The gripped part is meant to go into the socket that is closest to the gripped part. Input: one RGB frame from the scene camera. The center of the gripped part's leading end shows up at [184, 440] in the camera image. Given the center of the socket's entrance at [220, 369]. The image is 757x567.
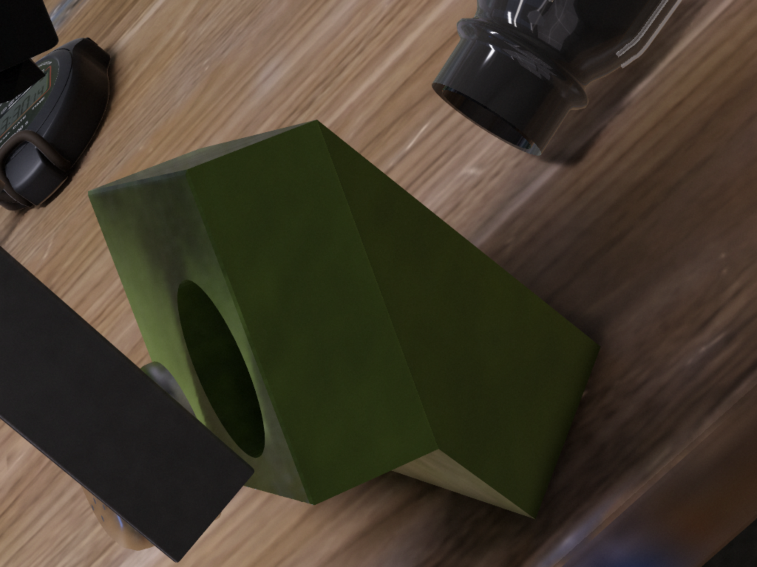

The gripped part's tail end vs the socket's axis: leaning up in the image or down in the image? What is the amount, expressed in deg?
up, 1°
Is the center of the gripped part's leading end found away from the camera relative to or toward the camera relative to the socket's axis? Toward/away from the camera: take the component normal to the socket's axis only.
away
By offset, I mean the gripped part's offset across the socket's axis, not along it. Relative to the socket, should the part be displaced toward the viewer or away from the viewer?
Toward the viewer
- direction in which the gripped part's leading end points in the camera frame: [0.87, -0.35, 0.33]
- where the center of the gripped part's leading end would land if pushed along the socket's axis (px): [236, 418]
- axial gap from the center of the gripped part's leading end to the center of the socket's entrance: 11.4 mm
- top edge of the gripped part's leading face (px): [152, 361]
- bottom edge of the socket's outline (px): [257, 457]
